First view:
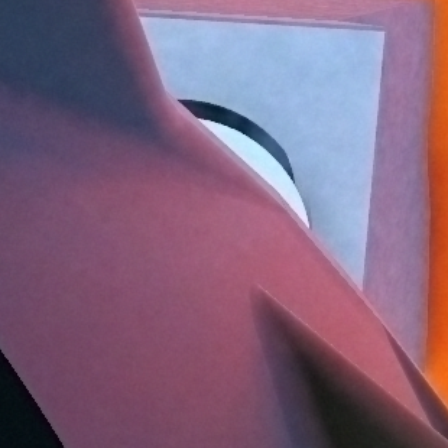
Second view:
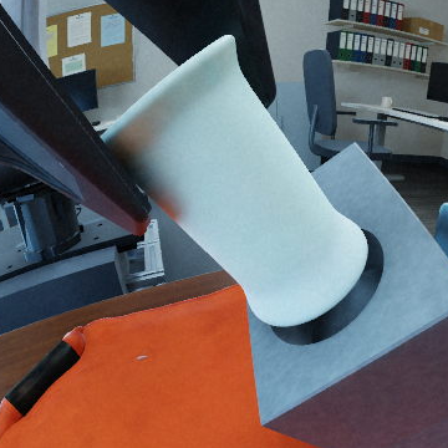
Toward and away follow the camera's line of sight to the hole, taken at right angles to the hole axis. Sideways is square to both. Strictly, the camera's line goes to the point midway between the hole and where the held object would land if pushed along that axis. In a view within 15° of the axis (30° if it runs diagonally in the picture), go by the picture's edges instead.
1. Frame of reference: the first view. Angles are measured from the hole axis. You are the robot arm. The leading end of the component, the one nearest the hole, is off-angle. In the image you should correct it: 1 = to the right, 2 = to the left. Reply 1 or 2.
2
